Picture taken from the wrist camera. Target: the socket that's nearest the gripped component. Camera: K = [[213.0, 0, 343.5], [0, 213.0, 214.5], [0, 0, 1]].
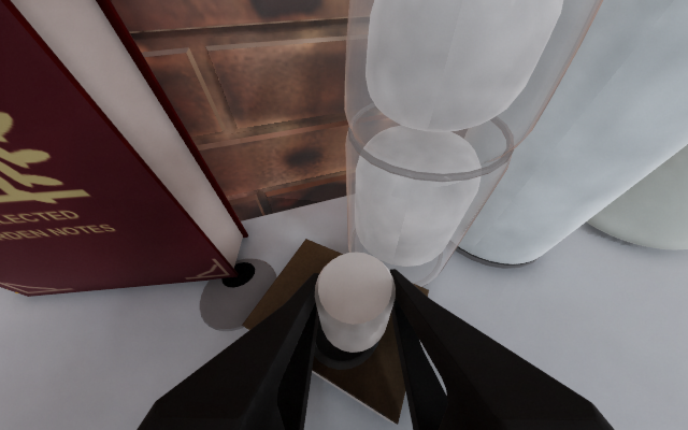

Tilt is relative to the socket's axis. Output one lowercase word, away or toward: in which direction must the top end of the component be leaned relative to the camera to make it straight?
toward
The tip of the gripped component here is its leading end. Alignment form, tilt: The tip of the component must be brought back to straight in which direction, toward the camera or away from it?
The tip must be brought back 4° away from the camera.
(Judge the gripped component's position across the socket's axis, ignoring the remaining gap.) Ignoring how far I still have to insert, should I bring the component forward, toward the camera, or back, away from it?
I should bring it forward.
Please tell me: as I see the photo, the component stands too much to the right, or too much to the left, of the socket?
Too much to the right
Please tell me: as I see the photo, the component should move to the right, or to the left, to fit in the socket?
To the left
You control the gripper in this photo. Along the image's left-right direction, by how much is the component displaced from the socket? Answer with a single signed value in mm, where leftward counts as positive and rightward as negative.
-6 mm
